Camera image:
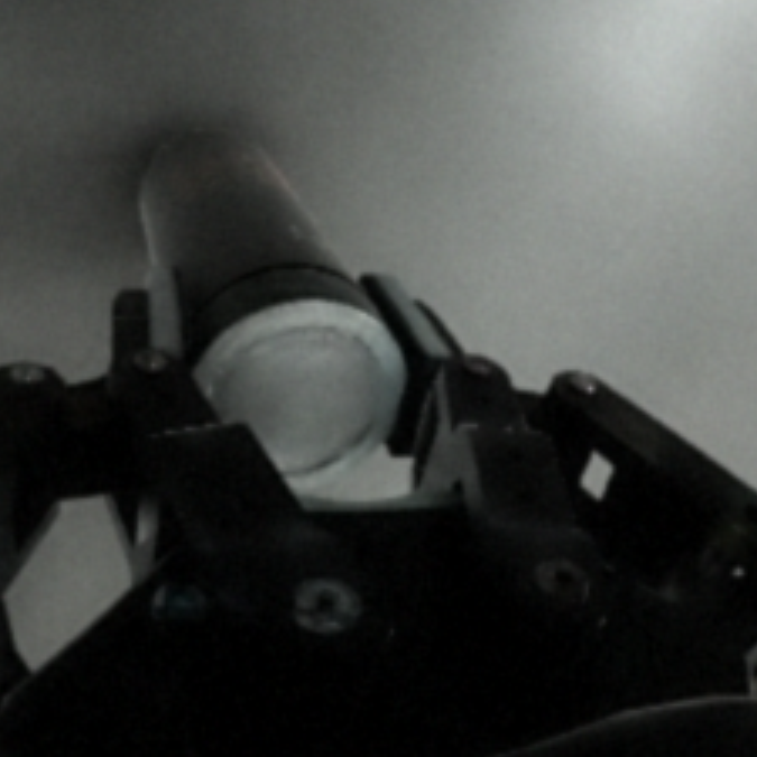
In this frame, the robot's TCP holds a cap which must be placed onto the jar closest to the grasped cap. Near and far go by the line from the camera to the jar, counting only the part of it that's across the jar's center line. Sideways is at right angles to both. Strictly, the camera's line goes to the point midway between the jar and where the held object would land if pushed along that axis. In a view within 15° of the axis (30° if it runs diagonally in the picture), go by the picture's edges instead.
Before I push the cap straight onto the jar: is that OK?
Yes. It's lined up and straight, so slide it straight on.
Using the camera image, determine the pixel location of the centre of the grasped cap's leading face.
[282, 366]
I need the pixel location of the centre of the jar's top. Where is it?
[281, 358]
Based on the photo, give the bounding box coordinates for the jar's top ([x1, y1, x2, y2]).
[176, 262, 380, 443]
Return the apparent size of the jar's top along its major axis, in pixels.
211 px
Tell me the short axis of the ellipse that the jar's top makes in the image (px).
170 px
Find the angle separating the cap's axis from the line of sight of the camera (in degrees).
35 degrees
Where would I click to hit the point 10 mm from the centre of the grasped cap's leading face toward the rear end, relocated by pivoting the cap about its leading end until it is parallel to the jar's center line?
[294, 396]
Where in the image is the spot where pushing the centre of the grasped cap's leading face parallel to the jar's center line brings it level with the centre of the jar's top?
[278, 358]
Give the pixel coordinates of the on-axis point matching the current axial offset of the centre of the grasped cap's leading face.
[284, 367]
